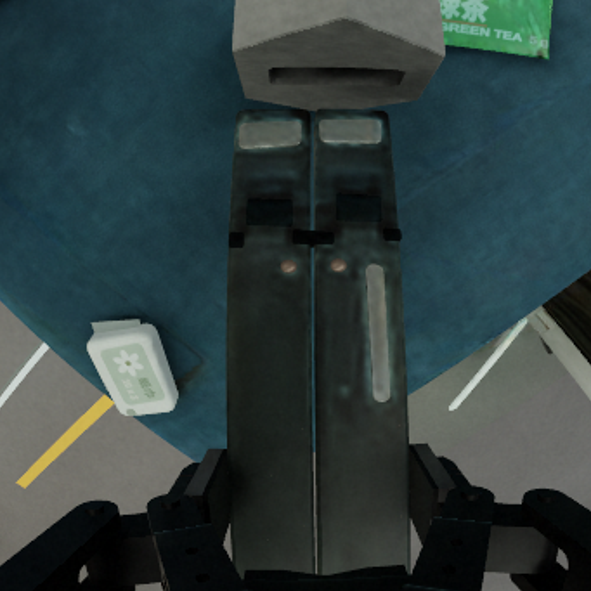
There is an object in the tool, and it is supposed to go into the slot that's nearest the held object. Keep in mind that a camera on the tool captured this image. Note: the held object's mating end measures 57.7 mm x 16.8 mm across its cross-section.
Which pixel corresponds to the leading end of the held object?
(312, 117)

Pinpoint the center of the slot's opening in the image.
(336, 76)

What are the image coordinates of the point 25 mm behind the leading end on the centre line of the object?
(312, 172)

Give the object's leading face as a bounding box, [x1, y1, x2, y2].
[237, 108, 387, 129]

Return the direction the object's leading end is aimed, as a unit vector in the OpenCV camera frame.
[-0.01, -0.99, 0.16]

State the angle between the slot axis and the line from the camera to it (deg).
63.8

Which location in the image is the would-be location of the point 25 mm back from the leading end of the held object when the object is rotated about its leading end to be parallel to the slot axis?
(312, 178)

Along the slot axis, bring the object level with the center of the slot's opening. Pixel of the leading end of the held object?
(312, 58)

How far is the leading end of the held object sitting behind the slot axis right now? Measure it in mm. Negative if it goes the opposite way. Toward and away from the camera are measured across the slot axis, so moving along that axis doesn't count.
-17.7

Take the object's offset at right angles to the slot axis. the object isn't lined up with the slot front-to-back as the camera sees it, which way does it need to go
back, away from the camera

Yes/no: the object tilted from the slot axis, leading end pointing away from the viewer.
Yes

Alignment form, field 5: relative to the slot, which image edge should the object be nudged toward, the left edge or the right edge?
Right edge

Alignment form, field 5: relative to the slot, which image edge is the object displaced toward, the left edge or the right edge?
Left edge
